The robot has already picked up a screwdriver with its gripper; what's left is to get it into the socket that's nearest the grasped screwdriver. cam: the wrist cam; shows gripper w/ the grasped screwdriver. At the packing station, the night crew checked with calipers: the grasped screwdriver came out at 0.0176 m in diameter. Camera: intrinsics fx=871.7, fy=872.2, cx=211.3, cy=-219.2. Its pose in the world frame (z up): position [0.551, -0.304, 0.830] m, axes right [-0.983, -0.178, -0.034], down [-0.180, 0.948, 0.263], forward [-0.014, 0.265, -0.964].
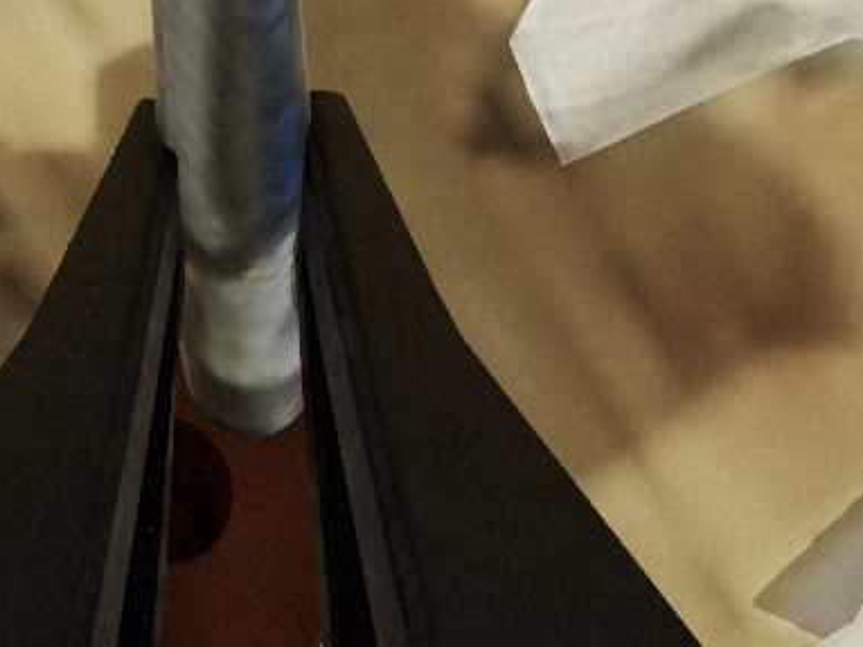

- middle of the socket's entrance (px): (164, 483)
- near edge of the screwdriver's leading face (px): (238, 437)
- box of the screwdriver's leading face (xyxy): [184, 298, 315, 438]
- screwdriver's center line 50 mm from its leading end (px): (231, 91)
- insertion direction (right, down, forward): [-0.18, 0.95, 0.26]
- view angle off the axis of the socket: 36.2°
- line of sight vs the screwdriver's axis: 28.0°
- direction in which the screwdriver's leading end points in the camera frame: [0.06, 0.88, 0.47]
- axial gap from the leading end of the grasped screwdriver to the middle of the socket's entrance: 26.1 mm
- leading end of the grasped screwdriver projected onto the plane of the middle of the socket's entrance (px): (214, 509)
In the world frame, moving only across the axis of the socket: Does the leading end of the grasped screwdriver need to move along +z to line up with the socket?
no
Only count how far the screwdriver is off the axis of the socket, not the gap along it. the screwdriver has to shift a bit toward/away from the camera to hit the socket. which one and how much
away, 0.9 mm
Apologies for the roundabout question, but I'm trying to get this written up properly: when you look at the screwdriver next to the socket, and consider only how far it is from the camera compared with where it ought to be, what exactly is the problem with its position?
It's too close to the camera
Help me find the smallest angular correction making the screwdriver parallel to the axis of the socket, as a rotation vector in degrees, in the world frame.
[13, 0, -13]
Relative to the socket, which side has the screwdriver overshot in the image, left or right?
Right
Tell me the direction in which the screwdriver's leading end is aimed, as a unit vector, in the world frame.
[-0.22, 0.95, -0.23]
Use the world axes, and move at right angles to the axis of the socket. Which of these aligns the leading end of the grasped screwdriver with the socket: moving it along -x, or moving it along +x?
+x
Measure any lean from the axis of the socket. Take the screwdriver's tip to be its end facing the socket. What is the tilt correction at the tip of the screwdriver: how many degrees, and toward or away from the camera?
15.5° toward the camera
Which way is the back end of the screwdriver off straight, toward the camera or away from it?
Toward the camera, by 15.5°.
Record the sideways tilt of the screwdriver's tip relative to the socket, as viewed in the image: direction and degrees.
Right, 10.3°
